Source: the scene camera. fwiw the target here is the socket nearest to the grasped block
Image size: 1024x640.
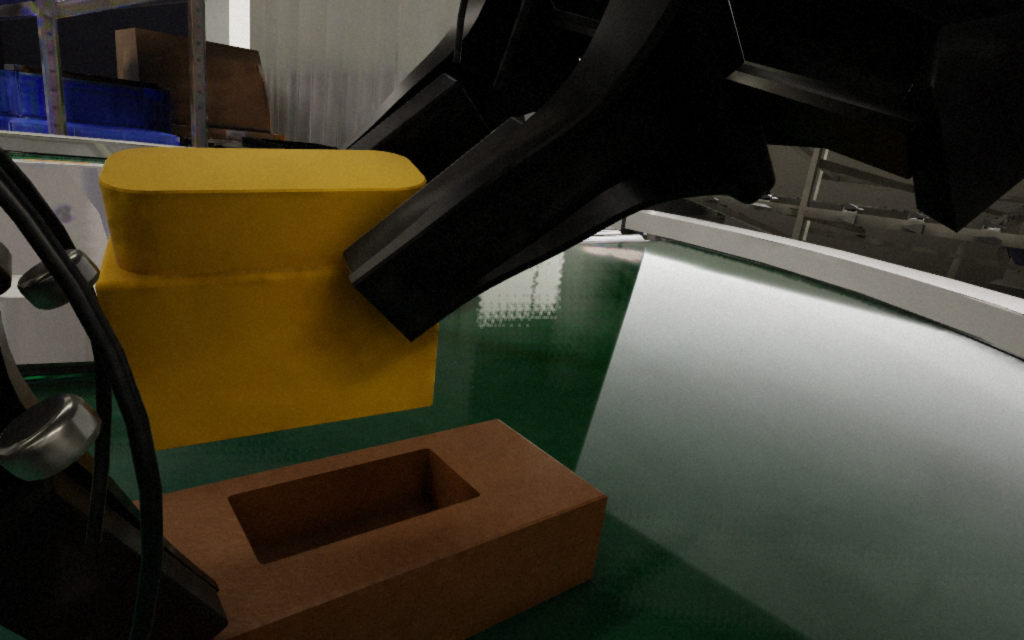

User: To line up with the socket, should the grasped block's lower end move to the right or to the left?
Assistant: right

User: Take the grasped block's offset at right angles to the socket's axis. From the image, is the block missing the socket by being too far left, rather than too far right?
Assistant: Yes

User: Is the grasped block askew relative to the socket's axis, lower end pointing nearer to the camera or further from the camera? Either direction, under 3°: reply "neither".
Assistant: further

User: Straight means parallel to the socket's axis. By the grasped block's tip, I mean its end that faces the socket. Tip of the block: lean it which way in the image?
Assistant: Left

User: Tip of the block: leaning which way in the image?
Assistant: Right

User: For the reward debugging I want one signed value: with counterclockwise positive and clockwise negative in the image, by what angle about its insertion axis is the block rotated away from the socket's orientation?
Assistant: -12°

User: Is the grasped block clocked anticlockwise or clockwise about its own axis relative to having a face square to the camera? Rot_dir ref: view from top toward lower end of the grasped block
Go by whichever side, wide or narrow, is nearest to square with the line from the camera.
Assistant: anticlockwise

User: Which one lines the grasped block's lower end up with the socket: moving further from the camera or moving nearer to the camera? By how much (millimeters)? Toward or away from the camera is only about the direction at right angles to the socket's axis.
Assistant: further, 13 mm

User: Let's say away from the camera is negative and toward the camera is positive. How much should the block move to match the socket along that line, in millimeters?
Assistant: -13 mm
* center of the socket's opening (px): (359, 496)
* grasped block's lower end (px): (290, 387)
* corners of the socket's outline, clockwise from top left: (226, 496), (428, 447), (482, 495), (260, 565)
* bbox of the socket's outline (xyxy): [226, 447, 482, 565]
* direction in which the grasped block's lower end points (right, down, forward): [-0.13, 0.86, 0.50]
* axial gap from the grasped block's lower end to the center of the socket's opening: 40 mm
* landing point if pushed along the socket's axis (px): (287, 527)
